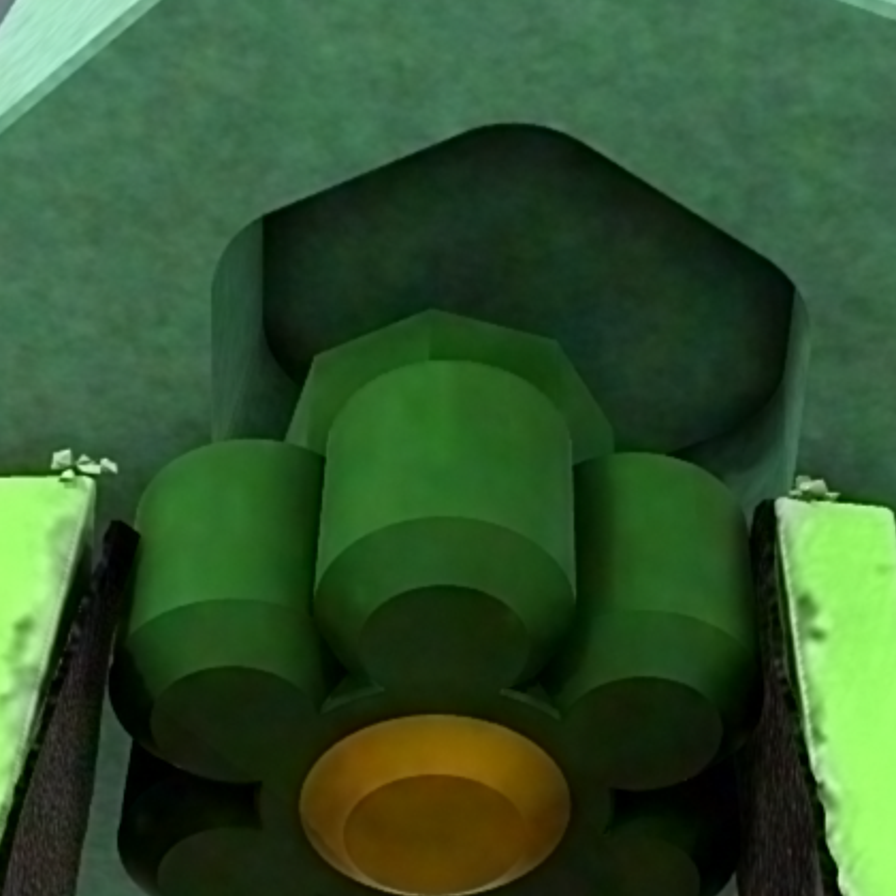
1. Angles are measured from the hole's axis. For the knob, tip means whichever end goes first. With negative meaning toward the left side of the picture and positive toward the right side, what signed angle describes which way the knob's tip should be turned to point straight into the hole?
+6°
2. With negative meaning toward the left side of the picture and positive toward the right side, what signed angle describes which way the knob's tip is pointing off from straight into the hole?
-6°
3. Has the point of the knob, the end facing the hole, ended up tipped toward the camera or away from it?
Toward the camera
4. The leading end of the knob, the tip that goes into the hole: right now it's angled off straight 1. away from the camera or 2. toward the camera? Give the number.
2
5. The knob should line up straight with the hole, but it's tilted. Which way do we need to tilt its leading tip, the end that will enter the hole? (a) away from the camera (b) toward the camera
a
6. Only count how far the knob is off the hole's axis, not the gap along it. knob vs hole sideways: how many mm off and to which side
3.6 mm, left
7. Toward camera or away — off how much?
0.9 mm away from the camera.
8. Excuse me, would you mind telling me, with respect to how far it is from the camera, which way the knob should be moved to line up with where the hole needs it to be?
Nearer the camera
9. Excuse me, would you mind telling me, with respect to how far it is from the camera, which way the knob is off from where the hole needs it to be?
Too far from the camera
